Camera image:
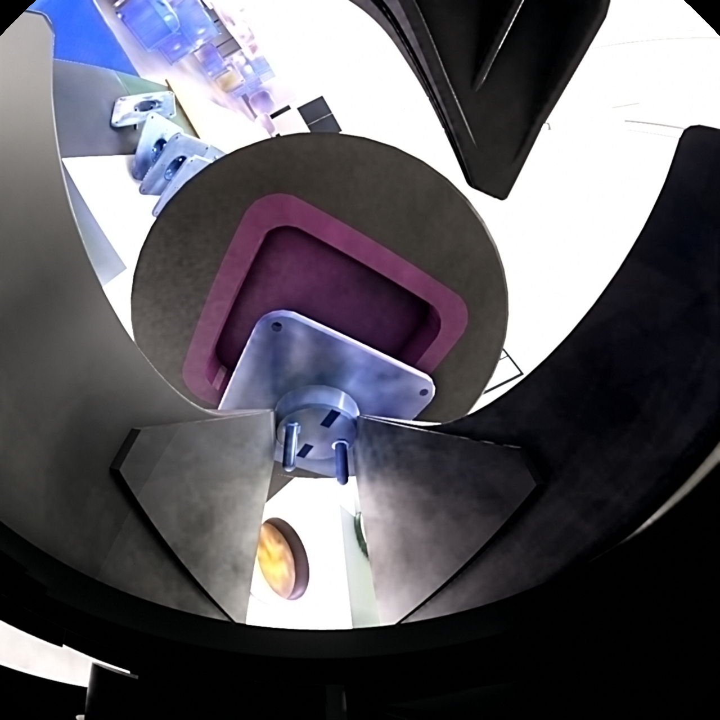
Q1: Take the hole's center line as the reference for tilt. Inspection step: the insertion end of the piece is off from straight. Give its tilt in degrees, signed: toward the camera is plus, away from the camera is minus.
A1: 5°
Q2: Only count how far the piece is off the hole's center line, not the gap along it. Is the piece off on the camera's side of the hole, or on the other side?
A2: the other side
